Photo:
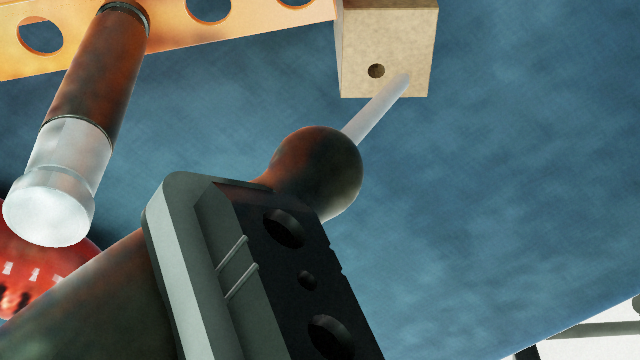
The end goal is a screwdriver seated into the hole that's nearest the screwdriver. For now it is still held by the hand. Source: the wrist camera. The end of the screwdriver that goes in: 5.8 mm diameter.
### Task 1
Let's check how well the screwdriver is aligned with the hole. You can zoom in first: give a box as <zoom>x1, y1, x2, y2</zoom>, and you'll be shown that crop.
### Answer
<zoom>310, 0, 460, 150</zoom>
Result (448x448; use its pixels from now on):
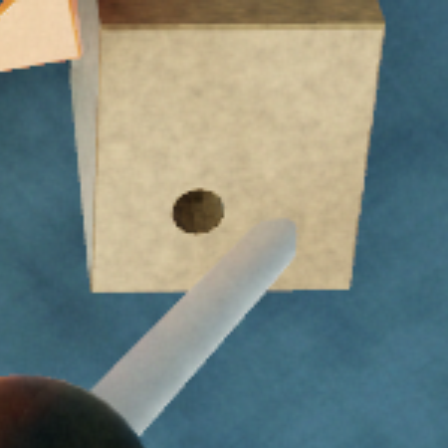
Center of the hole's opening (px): (198, 212)
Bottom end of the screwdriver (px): (285, 229)
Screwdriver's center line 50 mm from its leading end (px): (159, 365)
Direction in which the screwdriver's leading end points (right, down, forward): [0.34, -0.38, 0.86]
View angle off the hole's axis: 32°
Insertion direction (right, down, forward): [-0.03, -0.65, 0.76]
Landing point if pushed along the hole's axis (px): (271, 168)
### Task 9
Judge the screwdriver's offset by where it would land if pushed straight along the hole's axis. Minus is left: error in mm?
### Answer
9.6 mm
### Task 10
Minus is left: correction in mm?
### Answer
-9.6 mm
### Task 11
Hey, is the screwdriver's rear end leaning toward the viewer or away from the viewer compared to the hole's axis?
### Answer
Toward
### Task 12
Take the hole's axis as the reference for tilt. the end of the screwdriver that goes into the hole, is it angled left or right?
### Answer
right
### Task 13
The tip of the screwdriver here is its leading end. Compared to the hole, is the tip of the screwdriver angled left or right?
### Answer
Right.
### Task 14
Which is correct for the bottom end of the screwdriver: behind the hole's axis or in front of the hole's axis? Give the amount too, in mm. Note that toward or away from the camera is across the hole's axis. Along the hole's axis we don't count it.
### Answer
In front, 3.6 mm
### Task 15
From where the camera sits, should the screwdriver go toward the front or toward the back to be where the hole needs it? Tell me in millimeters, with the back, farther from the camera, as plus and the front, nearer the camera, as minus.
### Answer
+3.6 mm
